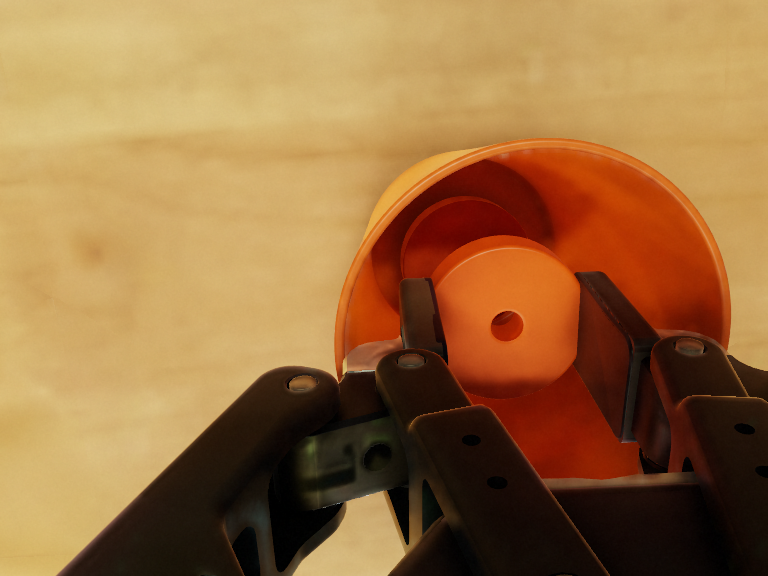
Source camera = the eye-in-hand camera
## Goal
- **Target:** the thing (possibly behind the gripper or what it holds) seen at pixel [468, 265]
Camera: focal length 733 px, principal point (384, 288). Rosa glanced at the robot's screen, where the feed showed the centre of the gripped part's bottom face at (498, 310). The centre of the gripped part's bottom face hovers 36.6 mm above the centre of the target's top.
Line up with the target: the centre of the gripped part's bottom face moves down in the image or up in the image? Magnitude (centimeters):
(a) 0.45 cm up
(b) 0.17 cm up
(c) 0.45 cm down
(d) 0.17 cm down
b
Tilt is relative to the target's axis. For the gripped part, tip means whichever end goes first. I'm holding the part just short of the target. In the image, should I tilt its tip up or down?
Down
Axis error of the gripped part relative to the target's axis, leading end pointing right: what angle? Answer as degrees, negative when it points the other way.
1.9
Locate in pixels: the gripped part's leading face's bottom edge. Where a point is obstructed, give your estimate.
(494, 381)
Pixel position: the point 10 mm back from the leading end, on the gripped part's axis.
(506, 325)
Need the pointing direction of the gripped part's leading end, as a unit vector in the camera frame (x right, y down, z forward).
[-0.04, -0.32, 0.95]
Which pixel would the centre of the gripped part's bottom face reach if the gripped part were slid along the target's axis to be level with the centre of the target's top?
(470, 271)
